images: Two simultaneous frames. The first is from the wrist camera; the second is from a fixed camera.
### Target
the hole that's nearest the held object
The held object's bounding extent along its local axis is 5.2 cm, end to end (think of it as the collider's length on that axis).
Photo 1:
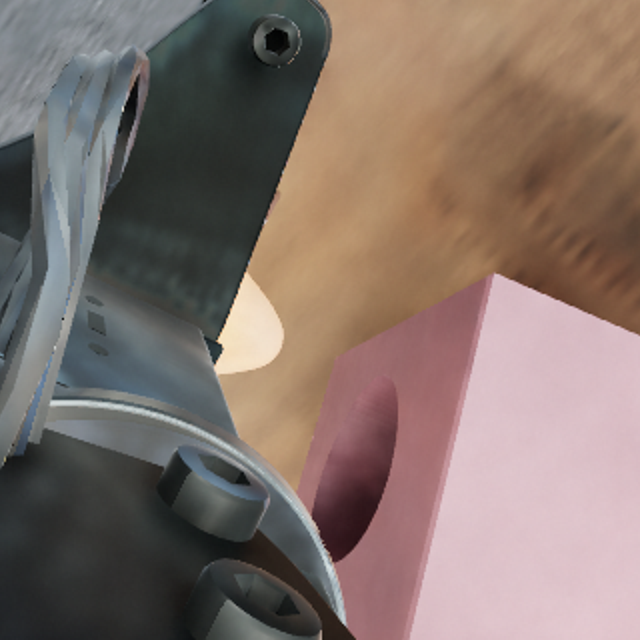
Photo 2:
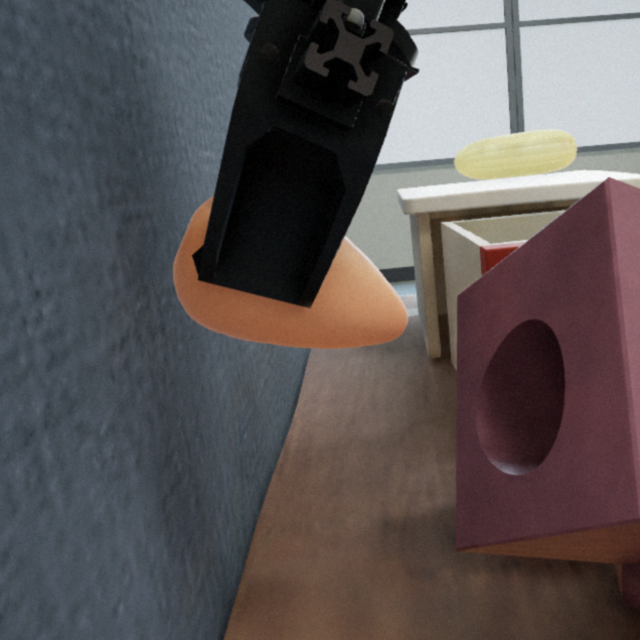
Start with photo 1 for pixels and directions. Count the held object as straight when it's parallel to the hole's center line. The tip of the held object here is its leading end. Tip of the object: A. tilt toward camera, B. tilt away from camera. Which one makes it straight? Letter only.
A
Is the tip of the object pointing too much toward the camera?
No
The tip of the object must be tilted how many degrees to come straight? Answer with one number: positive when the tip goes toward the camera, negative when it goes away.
+9°
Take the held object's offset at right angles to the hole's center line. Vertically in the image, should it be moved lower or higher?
Lower
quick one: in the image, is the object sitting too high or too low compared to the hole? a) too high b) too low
a
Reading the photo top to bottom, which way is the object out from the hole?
Toward the top
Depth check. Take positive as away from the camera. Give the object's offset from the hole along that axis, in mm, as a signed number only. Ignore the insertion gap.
-12.9
